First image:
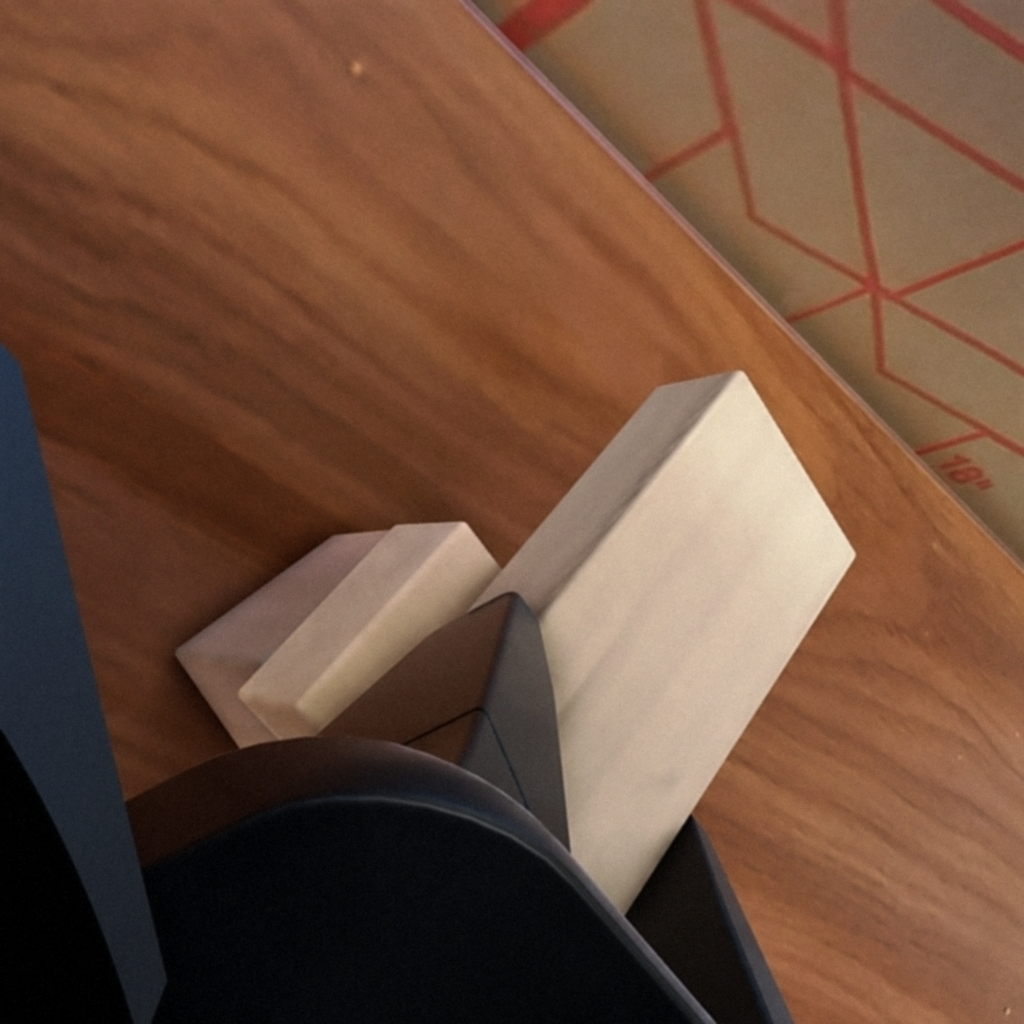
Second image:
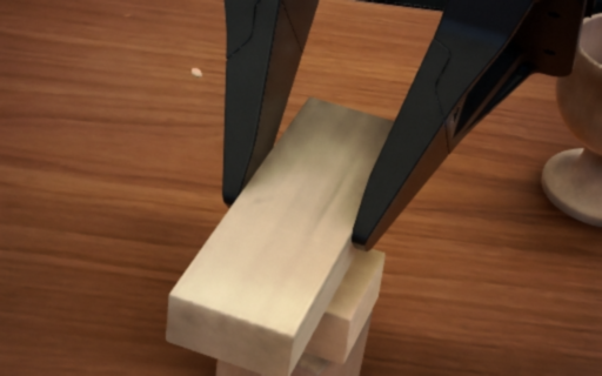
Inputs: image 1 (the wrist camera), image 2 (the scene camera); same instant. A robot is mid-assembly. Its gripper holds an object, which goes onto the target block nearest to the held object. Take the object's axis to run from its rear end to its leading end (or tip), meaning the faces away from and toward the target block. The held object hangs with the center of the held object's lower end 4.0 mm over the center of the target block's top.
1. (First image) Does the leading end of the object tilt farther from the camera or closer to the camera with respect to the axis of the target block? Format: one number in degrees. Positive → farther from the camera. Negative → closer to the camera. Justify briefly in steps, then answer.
If it were straight, the object would be seen about 37° from end-on
It's seen about 37° from end-on
Its rear end leans 37 - 37 = 0°
Answer: 0
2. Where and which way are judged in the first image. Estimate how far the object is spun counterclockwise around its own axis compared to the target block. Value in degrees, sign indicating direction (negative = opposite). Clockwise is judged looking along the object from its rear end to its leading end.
1
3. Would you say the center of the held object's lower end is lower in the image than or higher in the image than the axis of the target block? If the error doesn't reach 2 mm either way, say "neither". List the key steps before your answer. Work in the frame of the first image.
Leading end at (509, 742), target block at (462, 701)
Gap along the axis ≈ 4.0 mm
Pushed straight on, it lands at (488, 737)
Its miss has a component of 30.3 px down in the image
Scale that way ≈ 9.13 px/mm
Offset = 30.3 / 9.13 = 3.3 mm
Answer: Lower
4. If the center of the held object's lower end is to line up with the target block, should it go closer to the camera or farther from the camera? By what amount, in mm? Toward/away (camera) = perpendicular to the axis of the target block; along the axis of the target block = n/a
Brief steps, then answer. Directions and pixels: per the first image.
The first image: leading end at (509, 742), target block at (462, 701)
The second image: leading end at (295, 246), target block at (314, 266)
Let g be the gap along the axis, d the offset away from the first image's camera, and s the offset downward in the first image
s ≈ 3.3 mm
In the first image it looks 5.8 mm out along the axis: 0.56 g + 0.83 d - 0.02 s = 5.8
In the second image it looks 4.2 mm out along the axis: 0.77 g - 0.2 d + 0.61 s = 4.2
Solving: g = 4.0 mm, d = 4.4 mm
Answer: 4.4 mm closer
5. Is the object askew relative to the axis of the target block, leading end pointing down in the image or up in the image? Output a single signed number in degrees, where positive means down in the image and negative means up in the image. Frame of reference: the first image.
0
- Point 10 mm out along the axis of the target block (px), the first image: (515, 711)
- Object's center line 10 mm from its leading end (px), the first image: (566, 754)
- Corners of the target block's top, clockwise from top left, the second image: (281, 217), (388, 252), (350, 321), (236, 282)
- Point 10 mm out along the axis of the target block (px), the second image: (318, 235)
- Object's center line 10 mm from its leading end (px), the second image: (299, 215)
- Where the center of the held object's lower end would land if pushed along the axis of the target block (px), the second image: (294, 259)
